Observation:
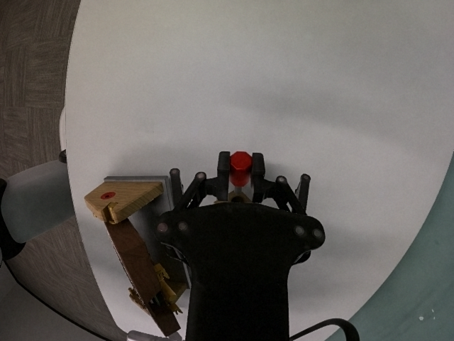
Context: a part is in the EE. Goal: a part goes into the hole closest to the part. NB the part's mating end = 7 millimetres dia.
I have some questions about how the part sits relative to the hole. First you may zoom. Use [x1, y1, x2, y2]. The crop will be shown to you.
[190, 140, 290, 240]
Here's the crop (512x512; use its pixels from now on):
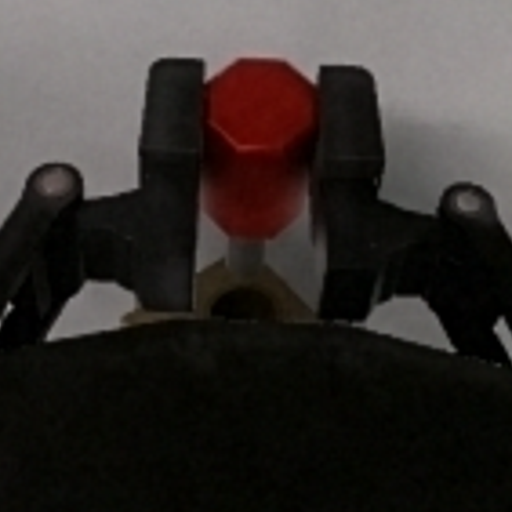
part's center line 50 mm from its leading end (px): [260, 120]
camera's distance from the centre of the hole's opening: 19.2 cm
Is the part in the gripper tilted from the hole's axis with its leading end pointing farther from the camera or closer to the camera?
farther
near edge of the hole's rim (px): [244, 340]
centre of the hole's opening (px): [243, 313]
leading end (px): [244, 263]
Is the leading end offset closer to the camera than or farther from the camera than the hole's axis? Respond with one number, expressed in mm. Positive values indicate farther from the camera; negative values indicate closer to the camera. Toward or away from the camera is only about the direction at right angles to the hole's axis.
4.7
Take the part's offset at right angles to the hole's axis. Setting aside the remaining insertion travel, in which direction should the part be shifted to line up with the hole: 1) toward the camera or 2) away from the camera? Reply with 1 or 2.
1
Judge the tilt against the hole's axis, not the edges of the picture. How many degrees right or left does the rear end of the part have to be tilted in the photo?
4° left.
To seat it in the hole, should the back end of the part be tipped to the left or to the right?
left
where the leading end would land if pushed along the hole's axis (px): [245, 292]
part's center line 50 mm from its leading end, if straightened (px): [232, 51]
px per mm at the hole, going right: 5.4
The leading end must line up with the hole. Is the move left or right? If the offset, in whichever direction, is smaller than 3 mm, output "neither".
neither
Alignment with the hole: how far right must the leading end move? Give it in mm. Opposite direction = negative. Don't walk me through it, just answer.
-0.7
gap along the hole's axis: 8.8 mm
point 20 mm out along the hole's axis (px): [239, 245]
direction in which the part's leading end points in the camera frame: [0.00, 0.49, 0.87]
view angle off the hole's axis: 35°
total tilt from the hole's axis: 15°
